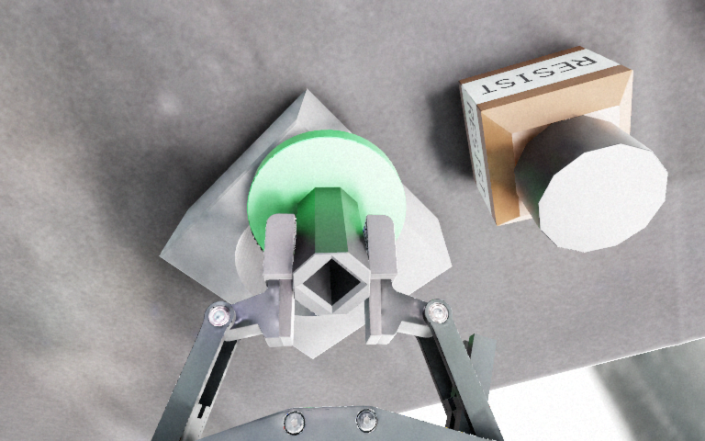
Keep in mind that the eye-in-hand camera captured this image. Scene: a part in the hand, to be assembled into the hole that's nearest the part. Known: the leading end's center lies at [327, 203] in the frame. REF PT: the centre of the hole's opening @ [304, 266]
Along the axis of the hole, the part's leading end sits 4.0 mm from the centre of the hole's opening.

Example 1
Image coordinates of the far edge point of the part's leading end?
[318, 265]

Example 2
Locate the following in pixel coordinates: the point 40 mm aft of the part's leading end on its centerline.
[330, 267]

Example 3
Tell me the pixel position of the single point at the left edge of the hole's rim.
[234, 257]

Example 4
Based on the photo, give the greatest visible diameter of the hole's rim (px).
140 px

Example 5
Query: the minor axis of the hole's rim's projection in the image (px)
108 px

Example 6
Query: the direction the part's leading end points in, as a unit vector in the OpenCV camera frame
[-0.08, -0.48, 0.87]

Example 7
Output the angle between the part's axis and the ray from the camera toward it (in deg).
26 degrees

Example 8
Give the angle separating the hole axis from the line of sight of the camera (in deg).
39 degrees

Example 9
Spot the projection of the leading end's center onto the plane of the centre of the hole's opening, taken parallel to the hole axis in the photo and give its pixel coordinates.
[327, 197]

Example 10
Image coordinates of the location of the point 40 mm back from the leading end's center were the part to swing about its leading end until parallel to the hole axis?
[319, 276]

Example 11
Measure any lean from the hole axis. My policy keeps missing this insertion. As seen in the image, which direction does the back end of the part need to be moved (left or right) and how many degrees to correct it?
Left, 4 degrees

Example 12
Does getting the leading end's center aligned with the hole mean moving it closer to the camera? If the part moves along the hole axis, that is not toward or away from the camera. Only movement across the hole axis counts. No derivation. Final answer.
no

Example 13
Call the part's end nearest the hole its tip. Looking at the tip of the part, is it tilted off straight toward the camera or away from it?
Away

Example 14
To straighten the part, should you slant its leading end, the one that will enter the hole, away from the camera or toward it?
toward
